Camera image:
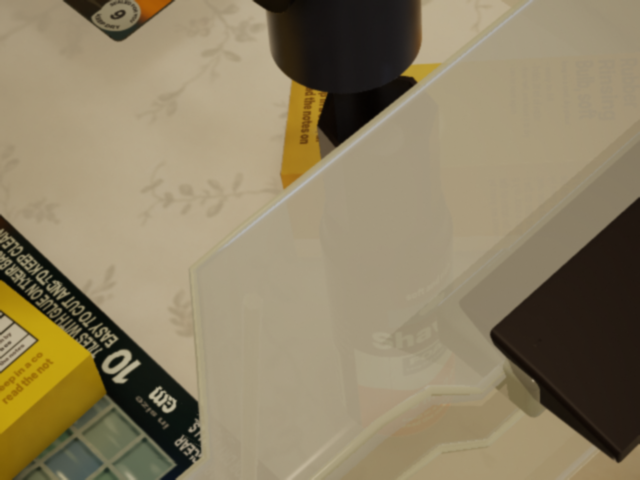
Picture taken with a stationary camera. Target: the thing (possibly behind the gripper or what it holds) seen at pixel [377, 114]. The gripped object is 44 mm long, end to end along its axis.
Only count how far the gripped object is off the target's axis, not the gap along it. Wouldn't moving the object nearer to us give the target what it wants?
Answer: Yes

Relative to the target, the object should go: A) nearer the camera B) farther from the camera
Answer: A

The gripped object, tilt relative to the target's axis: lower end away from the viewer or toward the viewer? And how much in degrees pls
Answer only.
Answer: 0.5 deg toward
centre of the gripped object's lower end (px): (345, 38)
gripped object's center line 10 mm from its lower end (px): (343, 5)
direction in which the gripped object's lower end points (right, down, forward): [0.06, 0.62, 0.79]
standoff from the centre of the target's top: 23.0 mm
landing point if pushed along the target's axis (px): (351, 106)
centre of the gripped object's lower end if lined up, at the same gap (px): (372, 46)
